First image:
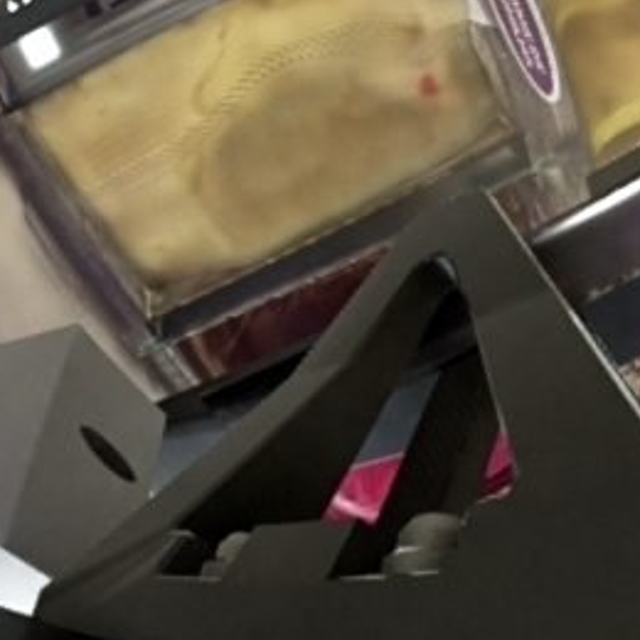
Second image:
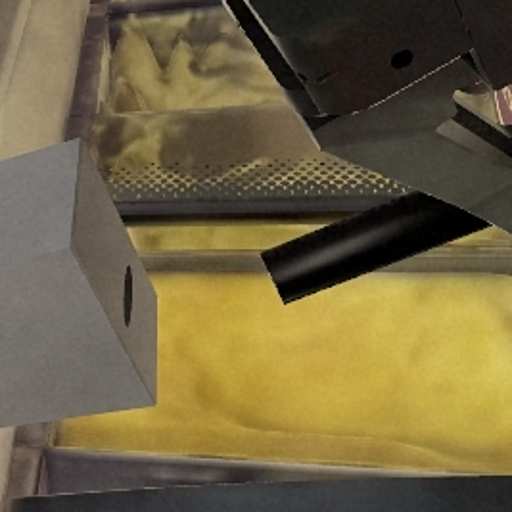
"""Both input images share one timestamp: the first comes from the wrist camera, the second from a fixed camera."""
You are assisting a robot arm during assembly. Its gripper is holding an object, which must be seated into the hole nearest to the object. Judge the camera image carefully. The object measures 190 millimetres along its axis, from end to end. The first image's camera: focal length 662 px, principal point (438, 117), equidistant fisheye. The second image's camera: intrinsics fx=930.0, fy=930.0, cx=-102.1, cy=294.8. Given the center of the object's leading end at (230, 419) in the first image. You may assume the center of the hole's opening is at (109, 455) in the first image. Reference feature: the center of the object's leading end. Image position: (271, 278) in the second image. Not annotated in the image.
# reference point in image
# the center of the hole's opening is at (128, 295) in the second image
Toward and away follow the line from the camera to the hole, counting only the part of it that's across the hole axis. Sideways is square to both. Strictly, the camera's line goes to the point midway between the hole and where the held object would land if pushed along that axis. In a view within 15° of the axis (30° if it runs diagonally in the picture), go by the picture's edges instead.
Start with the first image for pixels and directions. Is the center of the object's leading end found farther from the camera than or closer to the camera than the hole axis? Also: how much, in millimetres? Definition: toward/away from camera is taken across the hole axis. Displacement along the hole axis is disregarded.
farther, 2.1 mm
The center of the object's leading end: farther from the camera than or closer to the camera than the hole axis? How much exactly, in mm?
farther, 2.1 mm
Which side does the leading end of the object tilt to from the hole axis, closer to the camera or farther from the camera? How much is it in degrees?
farther, 12°
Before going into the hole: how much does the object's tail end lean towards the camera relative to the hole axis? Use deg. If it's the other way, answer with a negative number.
12
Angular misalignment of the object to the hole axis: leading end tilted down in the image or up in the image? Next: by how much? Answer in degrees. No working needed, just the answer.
down, 7°
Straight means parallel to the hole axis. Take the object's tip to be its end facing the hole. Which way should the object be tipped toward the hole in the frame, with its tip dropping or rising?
rising
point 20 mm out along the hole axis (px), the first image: (188, 442)
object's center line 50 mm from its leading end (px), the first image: (465, 318)
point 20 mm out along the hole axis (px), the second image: (221, 276)
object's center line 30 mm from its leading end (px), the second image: (423, 218)
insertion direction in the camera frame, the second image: [-0.86, 0.20, 0.47]
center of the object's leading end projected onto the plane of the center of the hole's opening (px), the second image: (133, 305)
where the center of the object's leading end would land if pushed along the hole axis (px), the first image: (112, 441)
